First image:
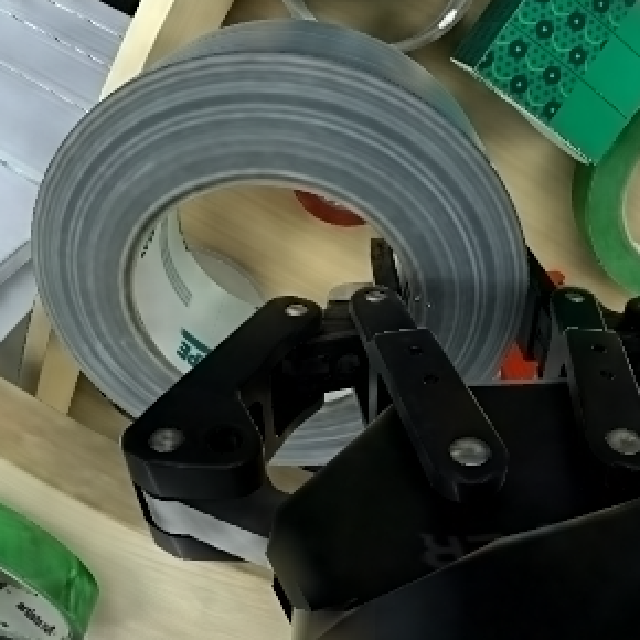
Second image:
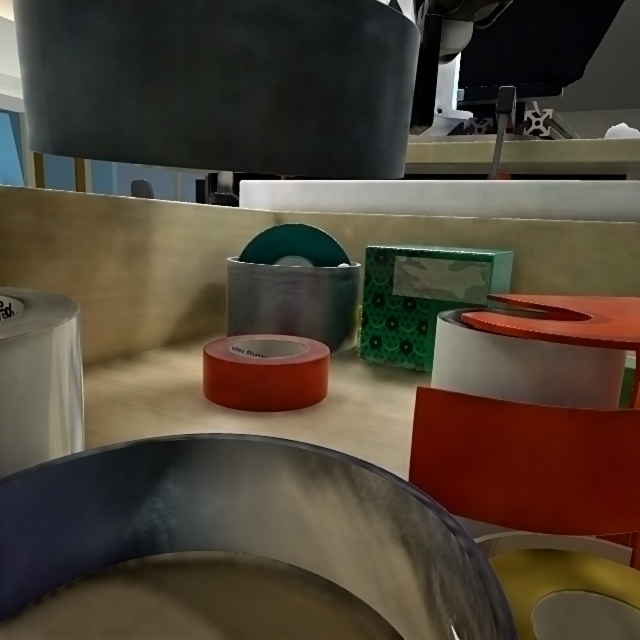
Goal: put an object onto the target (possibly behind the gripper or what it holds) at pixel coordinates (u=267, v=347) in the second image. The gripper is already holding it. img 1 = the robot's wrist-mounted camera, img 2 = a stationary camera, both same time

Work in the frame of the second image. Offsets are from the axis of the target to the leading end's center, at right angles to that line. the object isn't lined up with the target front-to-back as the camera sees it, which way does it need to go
forward, toward the camera
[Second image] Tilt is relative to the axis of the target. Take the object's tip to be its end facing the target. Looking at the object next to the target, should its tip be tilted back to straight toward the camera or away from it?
Its tip should be tilted back toward the camera.
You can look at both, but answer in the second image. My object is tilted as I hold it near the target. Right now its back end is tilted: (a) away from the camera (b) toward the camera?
b
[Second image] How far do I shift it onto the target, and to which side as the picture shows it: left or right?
17 mm to the right
